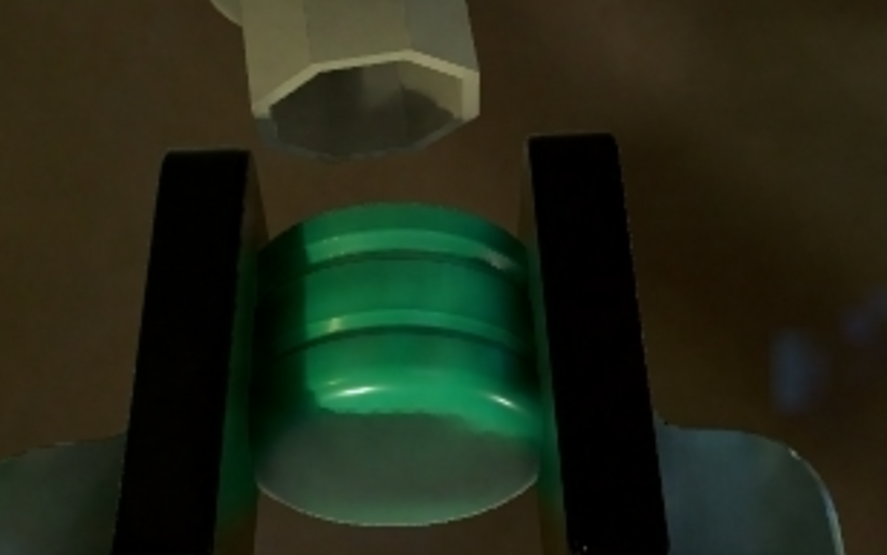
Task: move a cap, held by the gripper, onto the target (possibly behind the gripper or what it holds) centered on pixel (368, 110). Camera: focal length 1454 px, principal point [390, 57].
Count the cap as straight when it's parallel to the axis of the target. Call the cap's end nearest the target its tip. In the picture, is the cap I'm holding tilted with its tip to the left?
No
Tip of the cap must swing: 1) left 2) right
1
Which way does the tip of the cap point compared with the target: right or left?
Right
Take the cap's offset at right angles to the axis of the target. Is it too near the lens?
No
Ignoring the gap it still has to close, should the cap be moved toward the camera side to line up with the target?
Yes
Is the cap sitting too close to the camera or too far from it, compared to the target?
Too far
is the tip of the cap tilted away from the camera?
yes
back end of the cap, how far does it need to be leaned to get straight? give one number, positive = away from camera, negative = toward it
+13°
